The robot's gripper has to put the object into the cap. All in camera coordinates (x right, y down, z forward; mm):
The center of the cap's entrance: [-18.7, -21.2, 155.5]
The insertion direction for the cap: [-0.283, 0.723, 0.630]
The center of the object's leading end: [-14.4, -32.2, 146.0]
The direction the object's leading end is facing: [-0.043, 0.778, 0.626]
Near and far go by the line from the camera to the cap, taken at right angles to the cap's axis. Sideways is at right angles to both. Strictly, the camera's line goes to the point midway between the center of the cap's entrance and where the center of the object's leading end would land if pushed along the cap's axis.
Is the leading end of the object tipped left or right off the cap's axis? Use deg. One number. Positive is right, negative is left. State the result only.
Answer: 14

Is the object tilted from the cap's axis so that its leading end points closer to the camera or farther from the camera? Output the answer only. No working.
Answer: Closer

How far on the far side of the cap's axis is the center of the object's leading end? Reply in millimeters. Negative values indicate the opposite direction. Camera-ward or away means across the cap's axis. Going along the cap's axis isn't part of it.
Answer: 0.1
